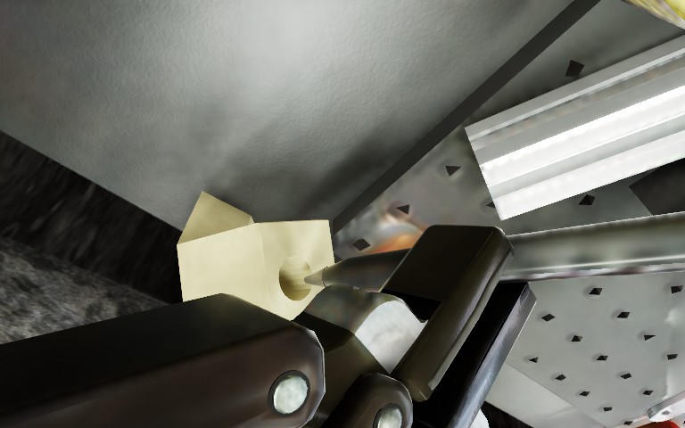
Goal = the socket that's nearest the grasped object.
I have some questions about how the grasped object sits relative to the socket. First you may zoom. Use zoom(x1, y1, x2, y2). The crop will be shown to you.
zoom(230, 160, 420, 350)
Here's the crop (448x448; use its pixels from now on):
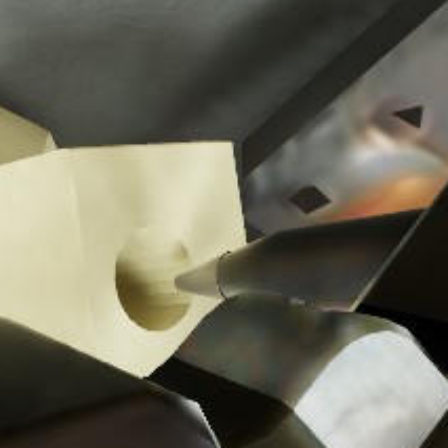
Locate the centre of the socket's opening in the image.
(156, 278)
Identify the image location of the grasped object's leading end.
(179, 282)
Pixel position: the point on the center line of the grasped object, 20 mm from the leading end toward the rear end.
(294, 270)
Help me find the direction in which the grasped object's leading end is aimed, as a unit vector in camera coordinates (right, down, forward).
[-0.73, 0.17, 0.66]
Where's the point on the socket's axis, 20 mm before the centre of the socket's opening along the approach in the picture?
(267, 265)
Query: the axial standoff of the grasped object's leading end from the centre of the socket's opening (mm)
2.2
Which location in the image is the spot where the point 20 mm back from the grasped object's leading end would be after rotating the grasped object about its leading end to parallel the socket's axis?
(293, 269)
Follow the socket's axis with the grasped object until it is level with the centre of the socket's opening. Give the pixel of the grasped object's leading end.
(168, 283)
